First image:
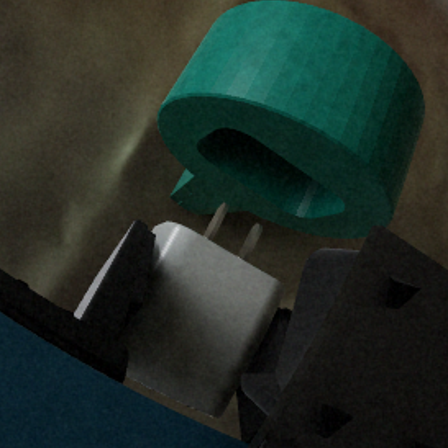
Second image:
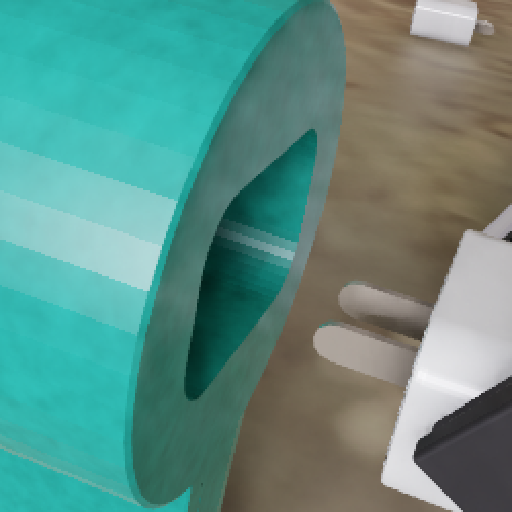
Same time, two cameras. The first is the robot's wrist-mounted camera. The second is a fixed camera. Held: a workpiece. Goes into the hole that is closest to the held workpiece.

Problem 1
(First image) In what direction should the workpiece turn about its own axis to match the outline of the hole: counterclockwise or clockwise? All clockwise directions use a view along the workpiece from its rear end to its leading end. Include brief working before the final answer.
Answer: Across its leading end, its midline runs from (223, 202) to (260, 225)
Matched to the hole, that would run from (224, 202) to (260, 225)
So it's rolled about 2° counterclockwise
Answer: clockwise
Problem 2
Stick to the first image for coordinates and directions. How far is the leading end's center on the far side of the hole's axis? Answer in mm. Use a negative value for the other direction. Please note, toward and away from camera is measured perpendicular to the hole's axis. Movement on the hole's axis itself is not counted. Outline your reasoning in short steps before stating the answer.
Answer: The first image: leading end at (242, 213), hole at (269, 177)
The second image: leading end at (327, 312), hole at (258, 255)
Let g be the gap along the axis, d the offset away from the first image's camera, and s the offset to the right in the first image
s ≈ -2.3 mm
In the first image it looks 13.6 mm out along the axis: 0.92 g + 0.38 d = 13.6
In the second image it looks 4.9 mm across the axis (down is positive): 0.64 d - 0.77 s = 4.9
Solving: g = 12.8 mm, d = 4.9 mm
Answer: 4.9
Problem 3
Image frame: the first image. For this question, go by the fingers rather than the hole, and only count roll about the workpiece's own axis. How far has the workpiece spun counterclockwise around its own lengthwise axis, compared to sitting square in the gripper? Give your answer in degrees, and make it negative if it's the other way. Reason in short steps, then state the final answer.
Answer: Across its leading end, its midline runs from (223, 202) to (260, 225)
Square in the fingers, that would run from (223, 202) to (261, 225)
So it's rolled about 1° clockwise
Answer: -1
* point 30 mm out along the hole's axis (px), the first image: (225, 263)
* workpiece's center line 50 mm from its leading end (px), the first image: (164, 359)
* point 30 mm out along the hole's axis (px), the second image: (446, 319)
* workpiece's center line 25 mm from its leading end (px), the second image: (486, 367)
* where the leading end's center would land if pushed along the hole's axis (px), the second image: (251, 286)
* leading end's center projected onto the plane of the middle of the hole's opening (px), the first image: (259, 179)
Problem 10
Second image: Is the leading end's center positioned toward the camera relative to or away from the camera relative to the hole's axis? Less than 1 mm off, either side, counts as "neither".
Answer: away
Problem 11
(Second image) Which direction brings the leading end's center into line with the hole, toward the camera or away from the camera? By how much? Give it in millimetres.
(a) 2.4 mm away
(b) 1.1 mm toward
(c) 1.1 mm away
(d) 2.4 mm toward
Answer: d
